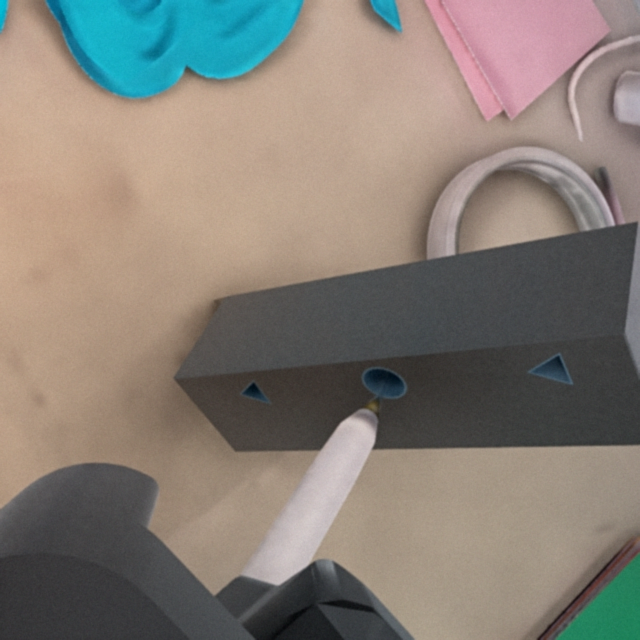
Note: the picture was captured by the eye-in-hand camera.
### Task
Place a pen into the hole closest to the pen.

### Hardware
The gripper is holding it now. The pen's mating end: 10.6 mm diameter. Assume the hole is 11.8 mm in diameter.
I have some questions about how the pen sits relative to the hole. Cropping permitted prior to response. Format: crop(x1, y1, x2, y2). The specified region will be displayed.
crop(260, 320, 510, 570)
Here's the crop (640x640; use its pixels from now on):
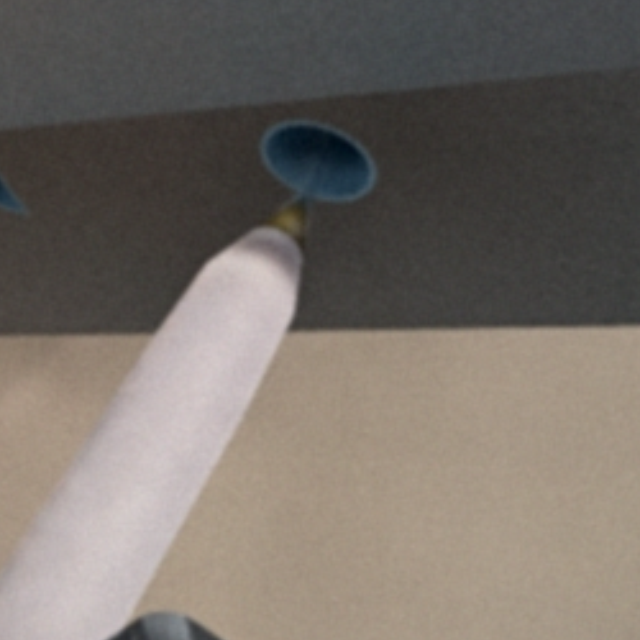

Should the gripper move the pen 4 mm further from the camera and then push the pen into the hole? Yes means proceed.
No. Tilt the pen's back end 7° to the right and 11° further from the camera, pivoting on its leading end. Then make that move, and push it straight in.
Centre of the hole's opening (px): [317, 161]
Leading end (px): [308, 193]
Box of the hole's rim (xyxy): [265, 124, 370, 197]
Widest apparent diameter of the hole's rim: 110 px
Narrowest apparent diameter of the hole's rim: 65 px
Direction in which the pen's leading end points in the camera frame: [0.42, -0.50, 0.76]

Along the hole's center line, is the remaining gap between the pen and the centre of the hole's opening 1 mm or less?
No
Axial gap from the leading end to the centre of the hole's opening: 8 mm
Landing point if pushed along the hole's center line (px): [329, 139]
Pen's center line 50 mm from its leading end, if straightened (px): [136, 628]
